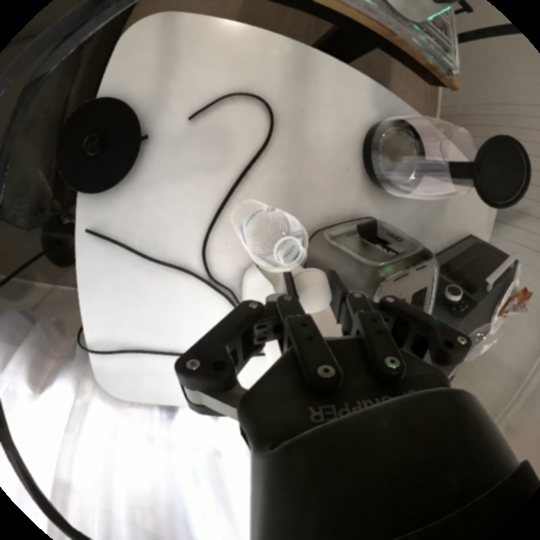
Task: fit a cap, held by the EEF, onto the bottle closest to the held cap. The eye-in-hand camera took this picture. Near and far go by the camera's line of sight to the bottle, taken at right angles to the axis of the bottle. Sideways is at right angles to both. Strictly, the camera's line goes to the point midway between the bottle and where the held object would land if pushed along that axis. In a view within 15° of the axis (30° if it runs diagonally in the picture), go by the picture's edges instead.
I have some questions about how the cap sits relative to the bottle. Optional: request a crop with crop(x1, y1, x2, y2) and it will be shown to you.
crop(240, 240, 340, 340)
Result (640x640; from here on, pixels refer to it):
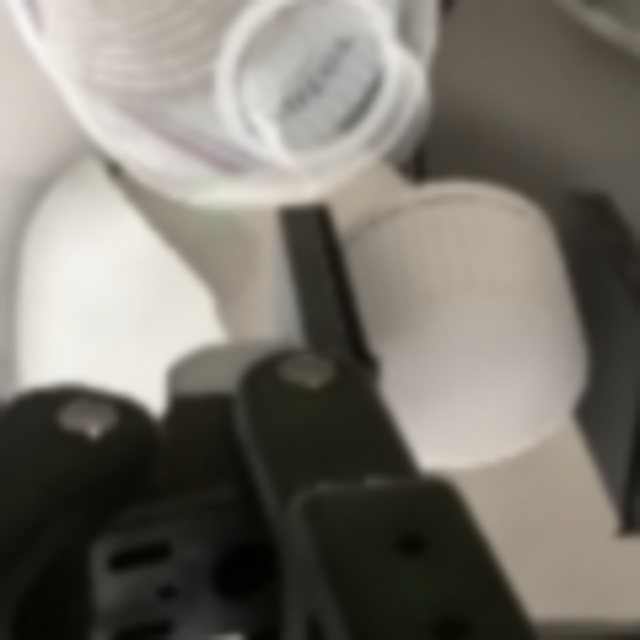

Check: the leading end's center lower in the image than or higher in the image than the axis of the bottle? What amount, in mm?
Lower, 7.0 mm

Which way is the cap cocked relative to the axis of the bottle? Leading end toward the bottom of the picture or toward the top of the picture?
Up

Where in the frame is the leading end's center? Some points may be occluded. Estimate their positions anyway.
(440, 273)

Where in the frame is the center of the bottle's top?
(354, 114)

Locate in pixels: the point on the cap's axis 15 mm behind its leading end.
(461, 371)

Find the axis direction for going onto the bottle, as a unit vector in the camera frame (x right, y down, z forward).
[-0.28, -0.38, 0.88]

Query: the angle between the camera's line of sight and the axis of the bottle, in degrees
30°

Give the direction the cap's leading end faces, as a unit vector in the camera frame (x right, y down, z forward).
[-0.04, -0.66, 0.75]

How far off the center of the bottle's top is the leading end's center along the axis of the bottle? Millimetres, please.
38.3 mm

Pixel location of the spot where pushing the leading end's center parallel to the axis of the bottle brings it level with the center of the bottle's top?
(320, 153)
